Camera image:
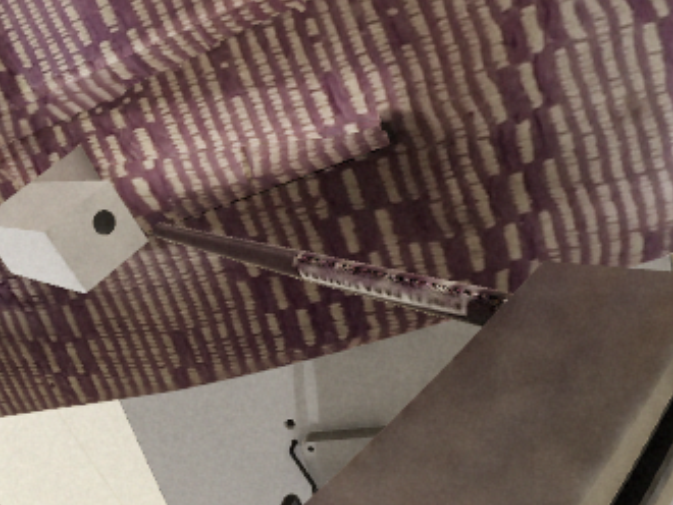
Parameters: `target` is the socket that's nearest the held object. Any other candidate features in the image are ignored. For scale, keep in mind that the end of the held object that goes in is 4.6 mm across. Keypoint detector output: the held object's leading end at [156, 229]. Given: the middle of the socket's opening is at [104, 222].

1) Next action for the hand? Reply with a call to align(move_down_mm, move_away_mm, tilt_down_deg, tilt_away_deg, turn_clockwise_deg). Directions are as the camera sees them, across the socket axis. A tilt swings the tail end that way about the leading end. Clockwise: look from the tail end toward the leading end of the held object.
align(-0.7, -8.4, -5, -4, 0)
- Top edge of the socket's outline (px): [105, 210]
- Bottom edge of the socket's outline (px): [103, 234]
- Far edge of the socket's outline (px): [115, 223]
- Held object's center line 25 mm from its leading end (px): [217, 244]
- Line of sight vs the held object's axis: 31.7°
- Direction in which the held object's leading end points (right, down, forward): [-0.53, -0.04, 0.85]
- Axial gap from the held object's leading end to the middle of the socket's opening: 10.8 mm
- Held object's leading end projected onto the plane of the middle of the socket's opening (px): [135, 227]
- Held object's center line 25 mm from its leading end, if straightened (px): [211, 233]
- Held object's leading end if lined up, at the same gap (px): [123, 223]
